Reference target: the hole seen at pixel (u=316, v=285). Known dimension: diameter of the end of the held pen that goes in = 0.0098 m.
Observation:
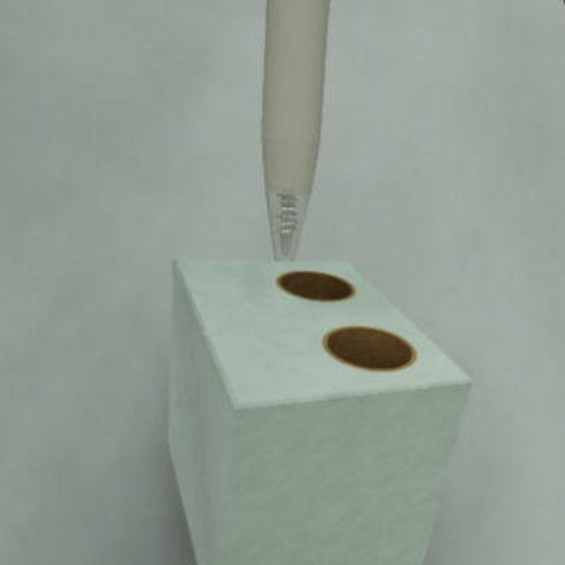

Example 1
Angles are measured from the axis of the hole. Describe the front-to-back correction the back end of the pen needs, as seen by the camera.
Leaning toward the camera
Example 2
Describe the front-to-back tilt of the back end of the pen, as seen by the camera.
Leaning away from the camera
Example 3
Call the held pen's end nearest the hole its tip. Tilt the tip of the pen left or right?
Left
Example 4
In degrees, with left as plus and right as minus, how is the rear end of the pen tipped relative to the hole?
+3°
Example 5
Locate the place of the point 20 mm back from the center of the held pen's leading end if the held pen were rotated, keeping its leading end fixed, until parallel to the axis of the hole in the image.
(296, 148)
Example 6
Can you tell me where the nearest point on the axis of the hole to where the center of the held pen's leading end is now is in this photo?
(320, 253)
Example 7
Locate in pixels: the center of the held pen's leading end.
(284, 262)
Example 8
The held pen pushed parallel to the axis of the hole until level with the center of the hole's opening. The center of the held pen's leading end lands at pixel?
(280, 296)
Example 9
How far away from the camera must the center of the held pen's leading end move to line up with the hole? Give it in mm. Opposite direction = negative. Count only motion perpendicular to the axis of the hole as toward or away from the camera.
+7.9
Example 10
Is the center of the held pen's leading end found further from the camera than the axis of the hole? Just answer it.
no
